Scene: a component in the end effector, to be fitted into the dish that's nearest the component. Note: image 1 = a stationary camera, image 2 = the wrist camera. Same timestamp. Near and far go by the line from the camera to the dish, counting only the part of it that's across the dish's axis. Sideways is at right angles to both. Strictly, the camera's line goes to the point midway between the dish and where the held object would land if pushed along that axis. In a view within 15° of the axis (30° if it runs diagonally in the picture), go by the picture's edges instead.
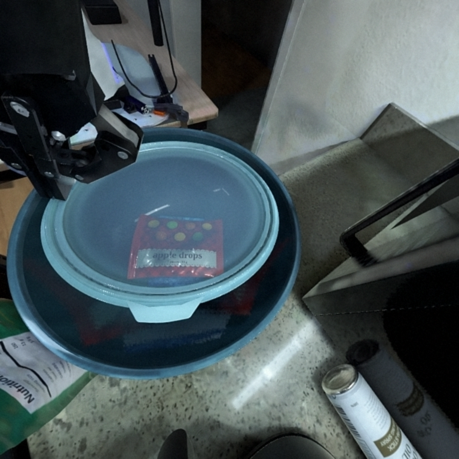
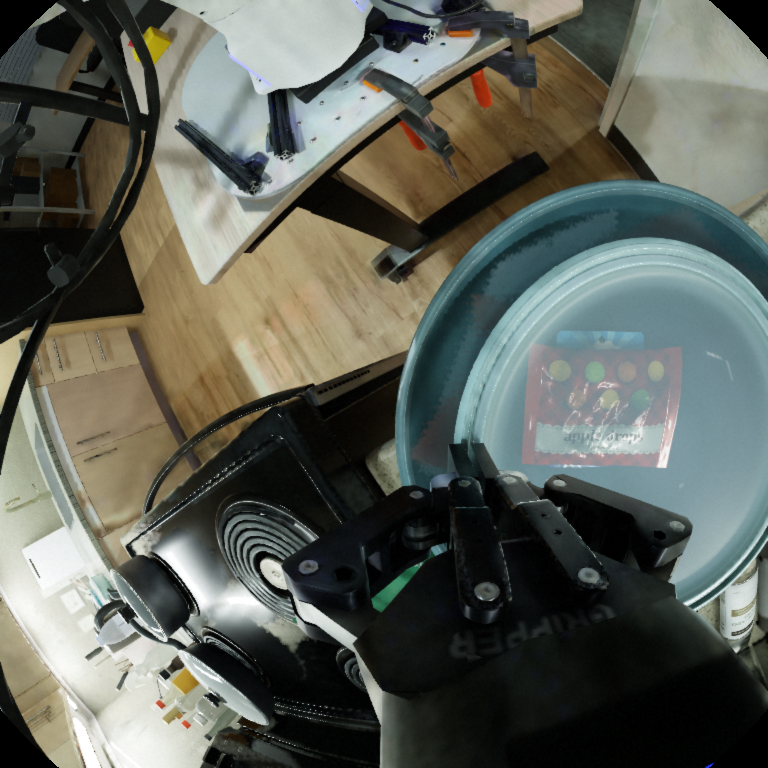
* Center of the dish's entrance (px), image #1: [175, 213]
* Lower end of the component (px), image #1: [173, 206]
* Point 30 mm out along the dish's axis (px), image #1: [171, 197]
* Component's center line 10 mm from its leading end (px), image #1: [172, 199]
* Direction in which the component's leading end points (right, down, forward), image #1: [-0.14, 0.61, 0.78]
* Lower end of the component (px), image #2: [653, 462]
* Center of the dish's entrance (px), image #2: [644, 451]
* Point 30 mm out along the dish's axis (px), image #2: [662, 474]
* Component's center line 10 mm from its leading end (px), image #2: [659, 467]
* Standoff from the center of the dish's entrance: 15.0 mm
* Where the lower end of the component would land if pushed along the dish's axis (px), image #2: [644, 451]
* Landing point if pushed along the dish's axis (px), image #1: [175, 213]
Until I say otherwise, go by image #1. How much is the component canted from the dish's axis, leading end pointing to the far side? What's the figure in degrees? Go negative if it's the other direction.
-11
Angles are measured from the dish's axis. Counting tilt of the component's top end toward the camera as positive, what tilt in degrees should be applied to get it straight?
11°
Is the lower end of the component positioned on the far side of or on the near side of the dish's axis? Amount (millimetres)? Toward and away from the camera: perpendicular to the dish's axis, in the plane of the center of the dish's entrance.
Near side, 0.2 mm
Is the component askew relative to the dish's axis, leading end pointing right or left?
Left
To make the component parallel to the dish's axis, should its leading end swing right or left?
Right
